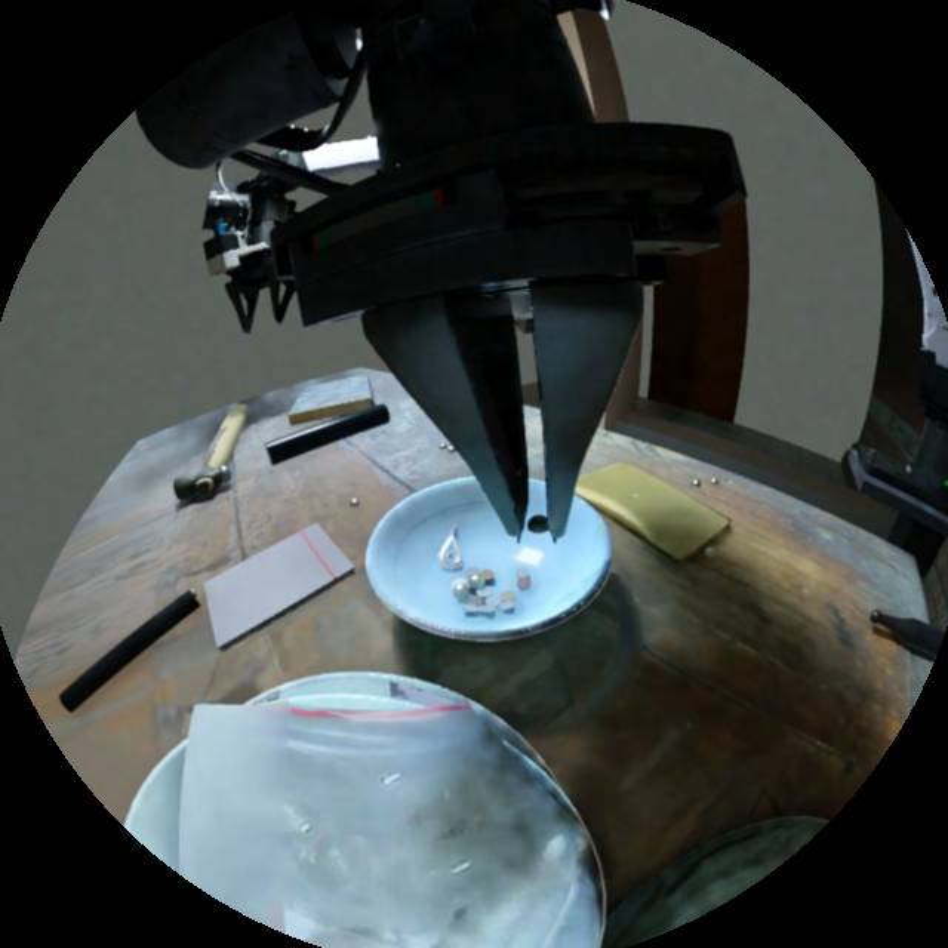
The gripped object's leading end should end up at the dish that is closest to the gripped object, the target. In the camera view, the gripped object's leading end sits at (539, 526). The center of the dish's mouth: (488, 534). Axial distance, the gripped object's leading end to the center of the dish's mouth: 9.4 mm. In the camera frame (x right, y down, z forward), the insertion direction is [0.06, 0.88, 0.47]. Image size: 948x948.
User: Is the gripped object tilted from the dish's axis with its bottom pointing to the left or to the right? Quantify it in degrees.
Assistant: 5.6° right
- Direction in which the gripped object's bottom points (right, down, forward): [0.16, 0.87, 0.47]
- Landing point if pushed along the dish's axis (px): (537, 547)
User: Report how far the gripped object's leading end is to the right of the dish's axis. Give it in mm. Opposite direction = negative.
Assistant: 17.6
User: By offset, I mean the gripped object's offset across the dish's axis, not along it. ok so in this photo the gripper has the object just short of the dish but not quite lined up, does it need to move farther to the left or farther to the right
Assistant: farther to the left
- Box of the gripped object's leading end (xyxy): [526, 518, 551, 533]
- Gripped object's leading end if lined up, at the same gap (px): (487, 513)
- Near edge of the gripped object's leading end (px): (539, 533)
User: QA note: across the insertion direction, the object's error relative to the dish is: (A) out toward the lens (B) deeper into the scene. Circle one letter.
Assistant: A
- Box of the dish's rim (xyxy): [372, 478, 605, 629]
